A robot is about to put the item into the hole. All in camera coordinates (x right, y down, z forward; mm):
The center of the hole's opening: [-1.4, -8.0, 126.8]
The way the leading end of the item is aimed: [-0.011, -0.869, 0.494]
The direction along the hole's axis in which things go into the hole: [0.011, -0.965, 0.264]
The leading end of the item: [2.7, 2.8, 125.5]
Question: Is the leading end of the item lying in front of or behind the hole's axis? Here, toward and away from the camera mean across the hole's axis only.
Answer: behind

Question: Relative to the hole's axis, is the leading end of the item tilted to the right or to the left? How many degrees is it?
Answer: 1 deg left

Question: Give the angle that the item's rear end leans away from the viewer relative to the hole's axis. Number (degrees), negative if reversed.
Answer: -14

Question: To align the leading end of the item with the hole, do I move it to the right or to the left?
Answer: left
